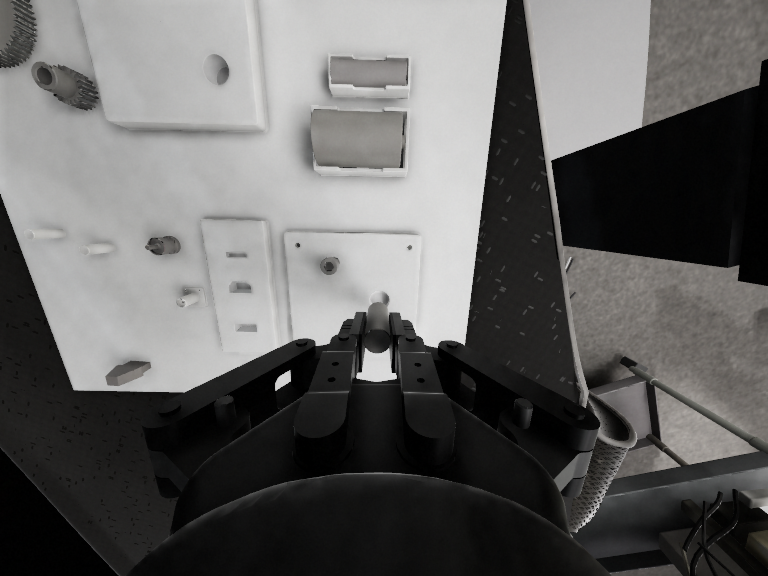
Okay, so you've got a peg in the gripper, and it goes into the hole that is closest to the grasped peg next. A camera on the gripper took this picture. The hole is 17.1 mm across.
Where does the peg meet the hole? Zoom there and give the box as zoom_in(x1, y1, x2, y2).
zoom_in(320, 240, 420, 340)
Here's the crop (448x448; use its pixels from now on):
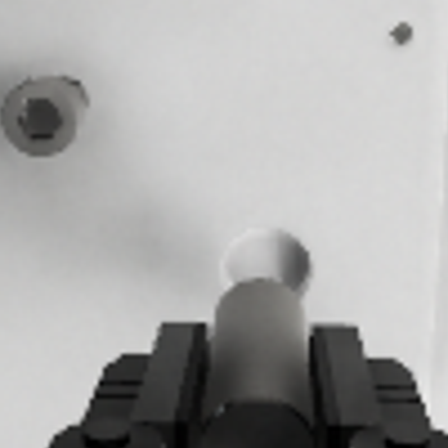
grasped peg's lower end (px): (260, 321)
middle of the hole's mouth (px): (266, 271)
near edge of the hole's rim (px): (269, 227)
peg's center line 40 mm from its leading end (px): (257, 423)
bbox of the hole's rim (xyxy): [221, 228, 310, 313]
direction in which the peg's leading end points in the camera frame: [-0.01, -0.26, 0.97]
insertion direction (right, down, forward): [0.00, -0.27, 0.96]
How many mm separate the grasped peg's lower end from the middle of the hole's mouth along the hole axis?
Hard to tell from this far: about 12 to 34 mm. A closer look would help.
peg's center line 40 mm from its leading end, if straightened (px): (252, 425)
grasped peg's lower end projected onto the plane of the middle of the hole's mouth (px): (262, 282)
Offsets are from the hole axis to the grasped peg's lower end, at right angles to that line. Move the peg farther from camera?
No
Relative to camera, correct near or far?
Near
